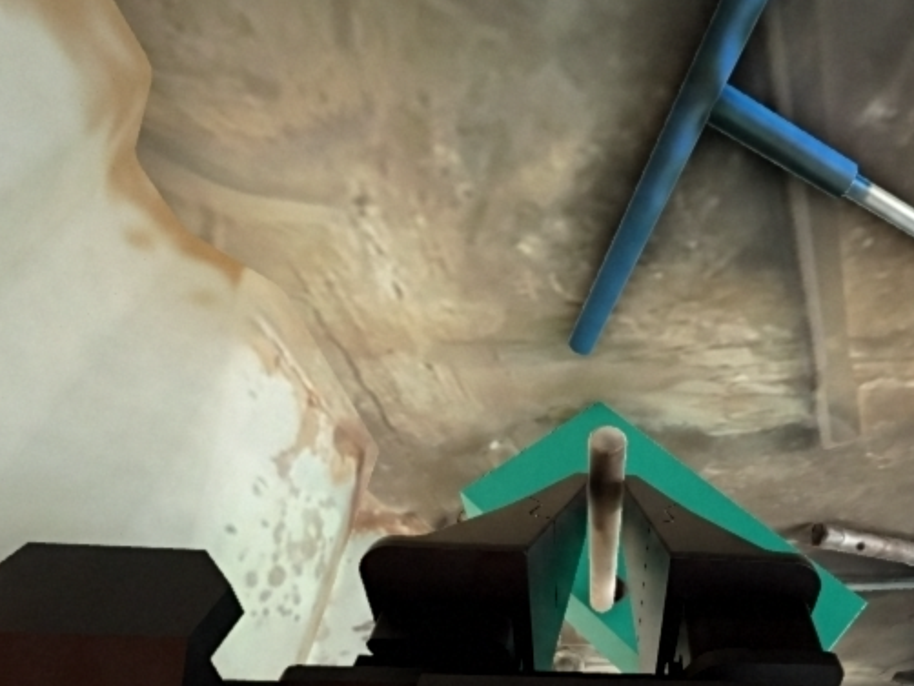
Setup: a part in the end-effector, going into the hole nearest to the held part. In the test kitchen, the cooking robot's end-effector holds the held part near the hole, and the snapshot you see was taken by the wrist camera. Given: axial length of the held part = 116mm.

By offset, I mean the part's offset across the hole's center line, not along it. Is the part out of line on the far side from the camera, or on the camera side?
On the camera side, 9.9 mm.

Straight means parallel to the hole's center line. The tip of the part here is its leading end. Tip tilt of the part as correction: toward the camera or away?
As correction, the tip should be tilted 5° toward the camera.

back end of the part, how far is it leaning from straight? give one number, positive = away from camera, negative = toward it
-5°

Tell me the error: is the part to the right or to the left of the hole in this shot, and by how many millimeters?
To the left, 3.7 millimeters
